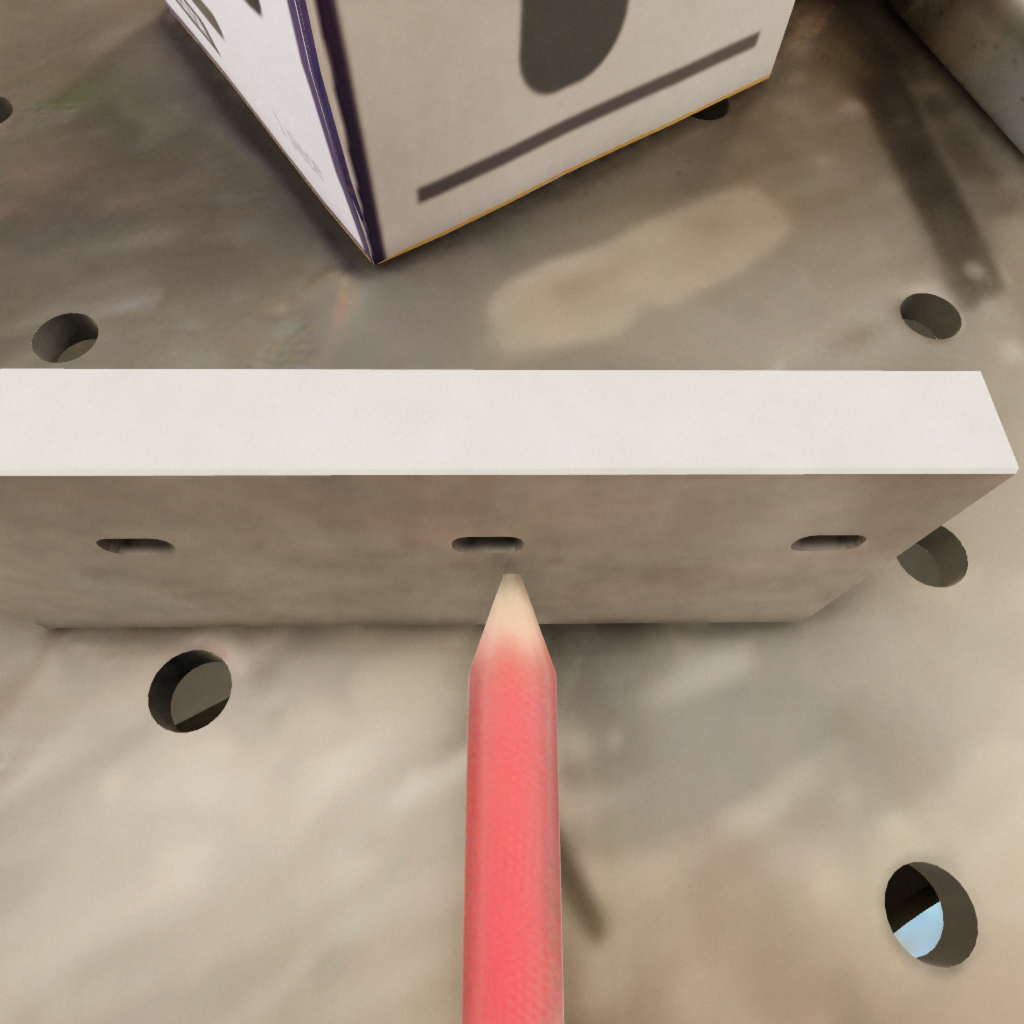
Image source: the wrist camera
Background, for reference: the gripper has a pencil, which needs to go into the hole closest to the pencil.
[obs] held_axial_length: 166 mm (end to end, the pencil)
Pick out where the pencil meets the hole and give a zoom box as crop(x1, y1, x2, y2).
crop(290, 400, 700, 810)
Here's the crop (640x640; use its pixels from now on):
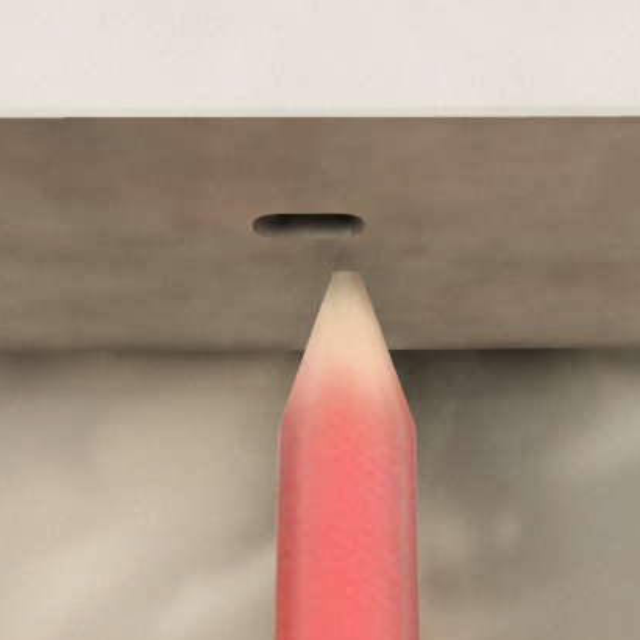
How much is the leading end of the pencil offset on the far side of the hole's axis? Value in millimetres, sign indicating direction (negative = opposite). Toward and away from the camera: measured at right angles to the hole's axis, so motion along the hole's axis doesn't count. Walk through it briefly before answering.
Leading end at [346, 272], hole at [308, 226]
Gap along the axis ≈ 3.0 mm
Pushed straight in, it lands at [346, 244]
Its miss has a component of 18.2 px away from the camera
Scale that way ≈ 3.94 px/mm
Offset = 18.2 / 3.94 = 4.6 mm
Final answer: 4.6
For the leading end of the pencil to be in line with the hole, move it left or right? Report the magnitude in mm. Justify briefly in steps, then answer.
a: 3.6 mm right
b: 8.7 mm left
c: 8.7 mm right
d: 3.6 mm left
Leading end at [346, 272], hole at [308, 226]
Gap along the axis ≈ 3.0 mm
Pushed straight in, it lands at [346, 244]
Its miss has a component of 37.1 px right
Scale that way ≈ 10.24 px/mm
Offset = 37.1 / 10.24 = 3.6 mm
Final answer: d
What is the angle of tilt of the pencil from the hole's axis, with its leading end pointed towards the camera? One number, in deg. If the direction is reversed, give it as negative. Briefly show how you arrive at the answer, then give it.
Leading end at [346, 272]
20 mm back along its center line: [347, 484]
If it were straight, that would be at [350, 481]
The difference has a component of 4.4 px away from the camera
At about 1.88 px/mm, that's 4.4 / 1.88 = 2.3 mm
Its tail end leans asin(2.3 / 20) = 7° that way, so its leading end points towards the camera
Final answer: 7
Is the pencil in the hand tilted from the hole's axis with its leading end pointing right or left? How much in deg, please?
Right, 1°
